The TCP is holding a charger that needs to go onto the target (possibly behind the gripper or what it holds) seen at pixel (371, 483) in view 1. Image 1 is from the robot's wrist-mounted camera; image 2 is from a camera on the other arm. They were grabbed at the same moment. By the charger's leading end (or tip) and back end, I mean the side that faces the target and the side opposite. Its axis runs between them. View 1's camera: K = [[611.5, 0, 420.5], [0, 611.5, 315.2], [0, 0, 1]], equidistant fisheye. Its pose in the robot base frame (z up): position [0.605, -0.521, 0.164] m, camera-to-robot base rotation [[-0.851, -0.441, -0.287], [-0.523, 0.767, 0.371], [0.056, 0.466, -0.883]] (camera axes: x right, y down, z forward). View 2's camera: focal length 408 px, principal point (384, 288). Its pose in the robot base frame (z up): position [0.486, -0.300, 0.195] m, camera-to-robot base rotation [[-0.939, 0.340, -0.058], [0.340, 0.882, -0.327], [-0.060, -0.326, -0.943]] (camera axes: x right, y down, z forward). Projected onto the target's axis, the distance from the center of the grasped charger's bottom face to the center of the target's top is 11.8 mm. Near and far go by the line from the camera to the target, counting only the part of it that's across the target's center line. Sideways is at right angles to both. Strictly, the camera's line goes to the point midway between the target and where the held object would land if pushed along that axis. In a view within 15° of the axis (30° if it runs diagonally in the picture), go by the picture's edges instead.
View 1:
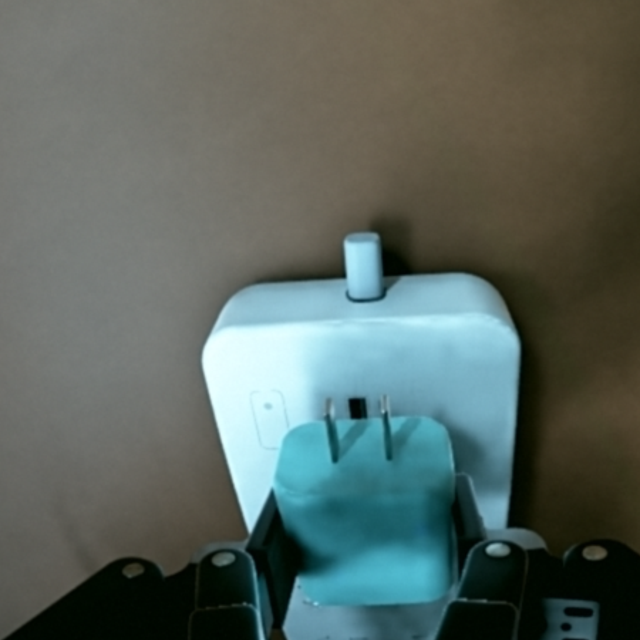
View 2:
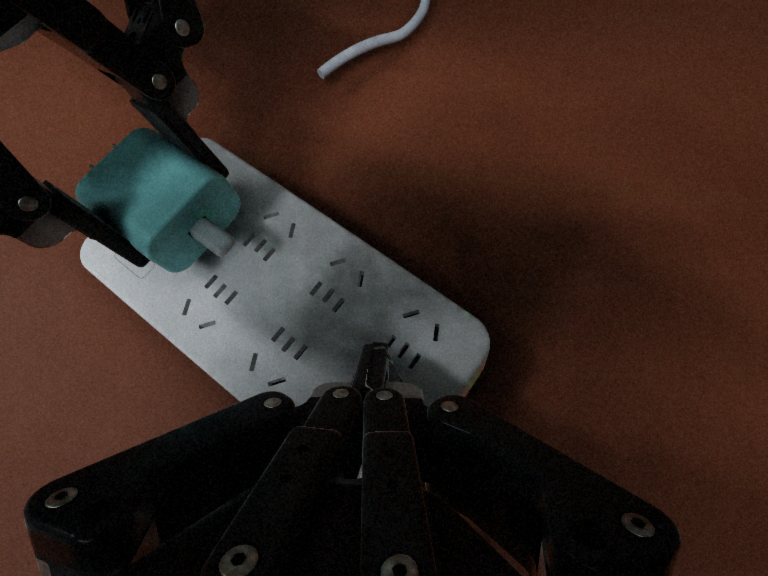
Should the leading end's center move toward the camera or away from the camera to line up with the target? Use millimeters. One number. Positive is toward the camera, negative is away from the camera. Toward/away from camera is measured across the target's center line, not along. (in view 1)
-13.9

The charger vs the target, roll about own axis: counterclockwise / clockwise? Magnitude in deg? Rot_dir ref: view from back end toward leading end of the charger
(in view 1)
0°

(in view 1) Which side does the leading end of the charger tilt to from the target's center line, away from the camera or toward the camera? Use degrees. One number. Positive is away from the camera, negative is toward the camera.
0
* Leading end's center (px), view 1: (371, 476)
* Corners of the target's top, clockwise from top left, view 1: (193, 333), (523, 315), (502, 581), (267, 592)
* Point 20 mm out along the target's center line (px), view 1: (371, 531)
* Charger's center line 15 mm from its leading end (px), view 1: (370, 515)
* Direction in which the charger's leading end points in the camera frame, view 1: [-0.05, -0.47, 0.88]
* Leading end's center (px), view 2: (181, 217)
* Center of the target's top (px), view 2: (213, 246)
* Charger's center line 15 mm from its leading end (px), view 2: (161, 199)
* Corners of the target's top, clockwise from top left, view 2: (67, 253), (196, 128), (363, 239), (234, 397)
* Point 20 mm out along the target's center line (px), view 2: (191, 226)
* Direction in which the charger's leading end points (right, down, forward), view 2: [0.06, 0.32, 0.95]
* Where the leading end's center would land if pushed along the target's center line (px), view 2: (194, 229)
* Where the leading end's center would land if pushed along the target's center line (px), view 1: (371, 449)
